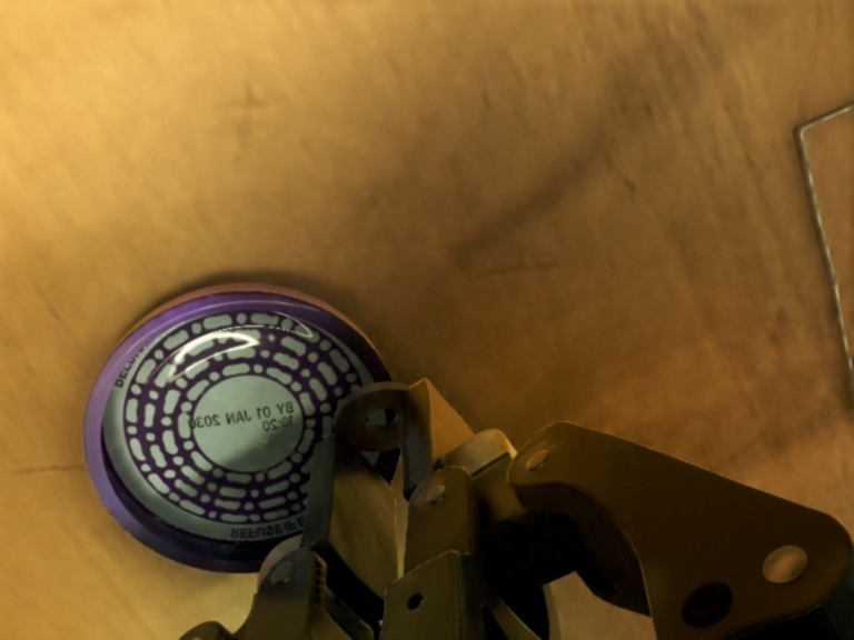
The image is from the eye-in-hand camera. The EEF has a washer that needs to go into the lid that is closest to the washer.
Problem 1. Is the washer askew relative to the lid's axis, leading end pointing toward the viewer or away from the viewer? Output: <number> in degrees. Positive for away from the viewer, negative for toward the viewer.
-21.5
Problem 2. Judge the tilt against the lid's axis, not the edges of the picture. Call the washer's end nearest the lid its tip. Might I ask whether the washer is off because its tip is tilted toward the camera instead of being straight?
Yes
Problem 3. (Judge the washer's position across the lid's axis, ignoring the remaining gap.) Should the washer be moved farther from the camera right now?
Yes
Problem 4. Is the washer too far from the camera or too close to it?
Too close to the camera, by 4.9 mm.
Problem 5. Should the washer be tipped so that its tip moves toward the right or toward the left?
Its tip should move toward the right.
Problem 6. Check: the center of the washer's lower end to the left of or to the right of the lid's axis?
right
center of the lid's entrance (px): (247, 440)
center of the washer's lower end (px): (380, 414)
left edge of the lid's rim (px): (102, 457)
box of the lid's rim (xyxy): [100, 309, 386, 559]
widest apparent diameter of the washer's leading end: 93 px
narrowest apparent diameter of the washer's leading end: 62 px
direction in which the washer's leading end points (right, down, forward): [-0.22, -0.66, 0.72]
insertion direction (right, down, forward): [-0.16, -0.35, 0.92]
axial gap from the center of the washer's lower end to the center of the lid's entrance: 4.3 mm
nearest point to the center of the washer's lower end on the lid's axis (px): (247, 450)
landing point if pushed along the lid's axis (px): (377, 405)
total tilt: 21.7°
